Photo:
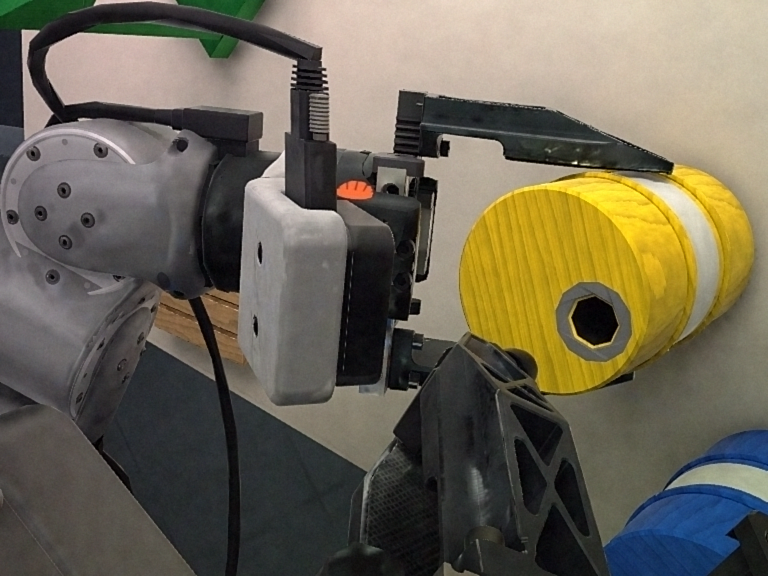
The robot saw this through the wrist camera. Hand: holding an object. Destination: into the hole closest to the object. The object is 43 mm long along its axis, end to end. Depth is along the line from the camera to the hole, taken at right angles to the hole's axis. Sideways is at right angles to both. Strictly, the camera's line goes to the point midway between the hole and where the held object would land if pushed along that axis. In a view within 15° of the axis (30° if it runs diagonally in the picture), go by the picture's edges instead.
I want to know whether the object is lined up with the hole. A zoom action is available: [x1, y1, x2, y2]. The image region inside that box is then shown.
[480, 230, 690, 440]
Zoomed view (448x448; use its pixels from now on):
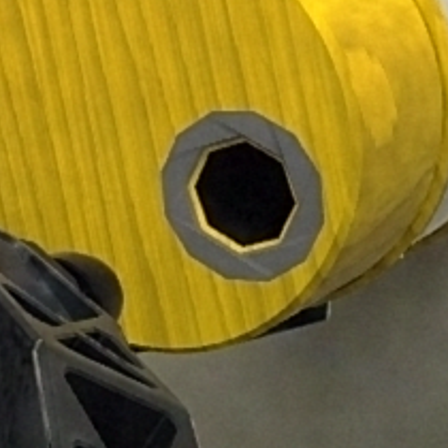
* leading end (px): [87, 294]
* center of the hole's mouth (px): [240, 196]
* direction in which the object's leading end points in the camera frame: [0.60, -0.15, 0.78]
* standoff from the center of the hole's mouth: 29.8 mm
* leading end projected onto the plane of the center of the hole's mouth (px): [208, 234]
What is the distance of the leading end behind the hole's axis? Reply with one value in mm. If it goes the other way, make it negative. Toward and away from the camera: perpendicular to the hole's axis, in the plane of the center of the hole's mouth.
6.7
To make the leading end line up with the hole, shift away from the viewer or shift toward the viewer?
toward
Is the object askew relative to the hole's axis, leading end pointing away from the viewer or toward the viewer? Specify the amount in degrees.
away, 4 degrees
